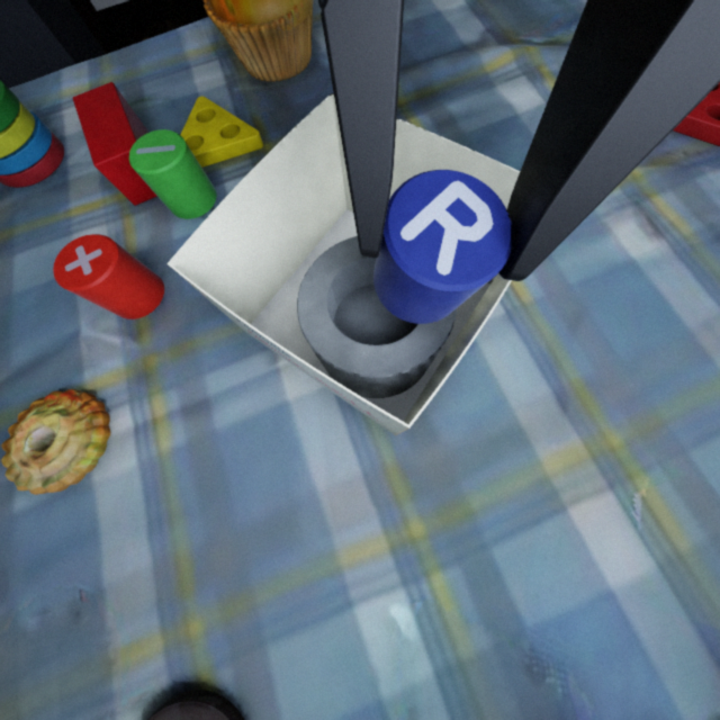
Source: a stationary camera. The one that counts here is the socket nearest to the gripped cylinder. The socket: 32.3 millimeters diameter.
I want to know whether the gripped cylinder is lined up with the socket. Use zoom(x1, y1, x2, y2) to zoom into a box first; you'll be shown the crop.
zoom(190, 70, 490, 370)
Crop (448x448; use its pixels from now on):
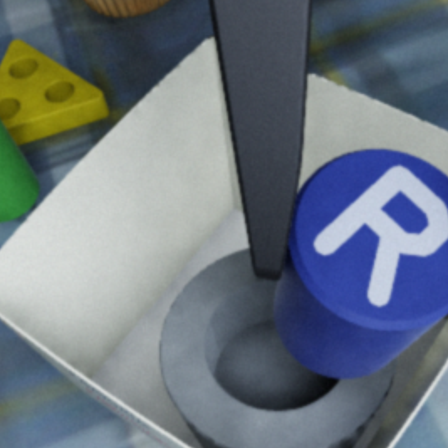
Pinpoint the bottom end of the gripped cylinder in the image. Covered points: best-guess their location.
(340, 314)
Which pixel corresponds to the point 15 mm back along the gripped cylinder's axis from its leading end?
(361, 279)
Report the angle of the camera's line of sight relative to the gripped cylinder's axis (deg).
26
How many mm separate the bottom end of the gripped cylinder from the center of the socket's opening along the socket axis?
5.6 mm
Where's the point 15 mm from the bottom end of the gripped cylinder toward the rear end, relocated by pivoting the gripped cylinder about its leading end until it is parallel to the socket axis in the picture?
(352, 267)
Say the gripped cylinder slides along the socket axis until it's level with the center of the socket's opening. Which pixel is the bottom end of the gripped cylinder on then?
(336, 328)
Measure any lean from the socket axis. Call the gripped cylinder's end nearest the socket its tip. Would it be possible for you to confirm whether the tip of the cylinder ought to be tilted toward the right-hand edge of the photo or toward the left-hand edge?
It ought to be tilted toward the right-hand edge.
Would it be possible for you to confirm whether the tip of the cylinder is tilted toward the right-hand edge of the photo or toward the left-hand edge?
It is tilted toward the left-hand edge.
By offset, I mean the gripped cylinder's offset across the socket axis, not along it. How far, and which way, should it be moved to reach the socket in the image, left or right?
12.7 mm left
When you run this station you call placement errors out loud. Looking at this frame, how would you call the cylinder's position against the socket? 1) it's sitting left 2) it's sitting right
2
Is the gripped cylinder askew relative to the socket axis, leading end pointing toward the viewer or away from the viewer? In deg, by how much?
8° away
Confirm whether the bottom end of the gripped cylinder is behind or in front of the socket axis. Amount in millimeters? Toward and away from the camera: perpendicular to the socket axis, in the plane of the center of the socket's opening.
4.9 mm behind
